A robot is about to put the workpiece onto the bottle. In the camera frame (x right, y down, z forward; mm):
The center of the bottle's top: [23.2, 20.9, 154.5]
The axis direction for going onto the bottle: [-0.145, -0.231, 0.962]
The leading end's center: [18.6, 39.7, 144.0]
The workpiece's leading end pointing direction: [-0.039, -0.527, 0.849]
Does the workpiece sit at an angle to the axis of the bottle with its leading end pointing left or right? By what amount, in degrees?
Right, 6 degrees
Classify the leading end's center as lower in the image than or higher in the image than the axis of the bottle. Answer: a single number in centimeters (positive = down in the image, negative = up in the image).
+1.58
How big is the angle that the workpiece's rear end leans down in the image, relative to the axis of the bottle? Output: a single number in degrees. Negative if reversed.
+18
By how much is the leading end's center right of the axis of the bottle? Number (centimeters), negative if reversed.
-0.66
